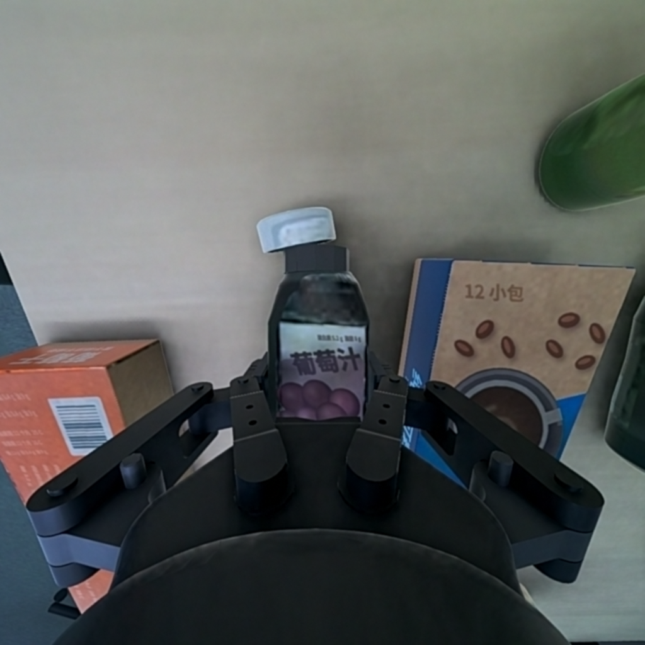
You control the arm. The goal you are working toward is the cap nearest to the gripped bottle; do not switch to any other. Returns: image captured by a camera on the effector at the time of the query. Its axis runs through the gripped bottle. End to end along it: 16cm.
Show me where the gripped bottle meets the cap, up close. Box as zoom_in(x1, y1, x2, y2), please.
zoom_in(190, 180, 460, 450)
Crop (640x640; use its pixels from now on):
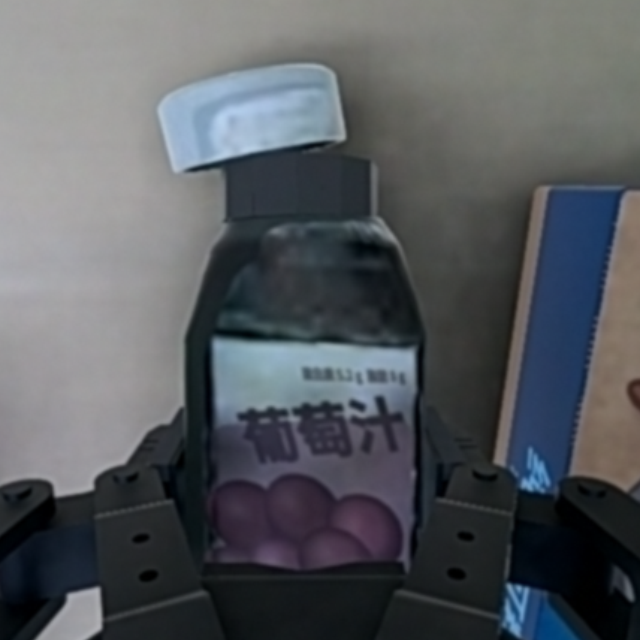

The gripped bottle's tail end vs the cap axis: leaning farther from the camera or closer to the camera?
closer

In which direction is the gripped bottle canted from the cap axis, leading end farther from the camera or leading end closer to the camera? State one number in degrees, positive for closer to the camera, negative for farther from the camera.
-8

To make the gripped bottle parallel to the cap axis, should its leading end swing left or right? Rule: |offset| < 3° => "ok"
left

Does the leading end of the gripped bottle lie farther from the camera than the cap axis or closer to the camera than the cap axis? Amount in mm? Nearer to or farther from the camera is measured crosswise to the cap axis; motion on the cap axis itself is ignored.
Can't tell exactly from this view: probably between 15.0 mm closer and 6.0 mm farther. I'd look again from closer, or from another side.

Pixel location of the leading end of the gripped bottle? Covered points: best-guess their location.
[299, 167]

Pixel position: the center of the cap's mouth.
[260, 156]

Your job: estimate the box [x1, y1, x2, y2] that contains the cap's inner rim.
[182, 140, 336, 171]

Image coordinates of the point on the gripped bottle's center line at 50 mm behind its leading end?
[301, 373]

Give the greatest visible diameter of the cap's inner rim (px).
157 px

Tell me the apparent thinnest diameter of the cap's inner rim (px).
10 px

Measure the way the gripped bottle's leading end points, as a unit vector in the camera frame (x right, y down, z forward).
[-0.01, -0.99, -0.12]

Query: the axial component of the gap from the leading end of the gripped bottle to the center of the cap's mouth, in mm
4.5 mm

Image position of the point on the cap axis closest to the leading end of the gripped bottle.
[264, 174]
